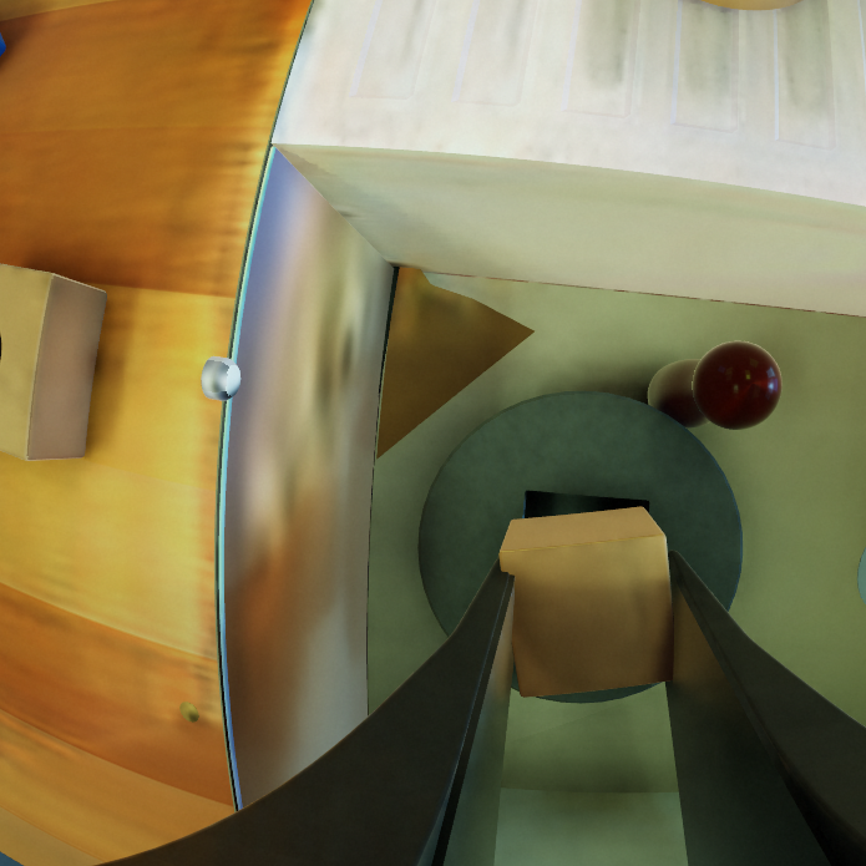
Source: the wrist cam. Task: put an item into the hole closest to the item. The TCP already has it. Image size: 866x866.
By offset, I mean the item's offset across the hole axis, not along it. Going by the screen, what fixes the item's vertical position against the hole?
Bring it higher
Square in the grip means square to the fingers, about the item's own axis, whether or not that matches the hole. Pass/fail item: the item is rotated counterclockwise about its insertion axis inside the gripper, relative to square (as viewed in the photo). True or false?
True
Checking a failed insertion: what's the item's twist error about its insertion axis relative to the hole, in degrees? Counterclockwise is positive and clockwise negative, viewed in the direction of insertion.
11°
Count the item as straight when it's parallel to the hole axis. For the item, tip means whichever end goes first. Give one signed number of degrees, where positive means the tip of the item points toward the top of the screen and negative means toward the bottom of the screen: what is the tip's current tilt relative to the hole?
2
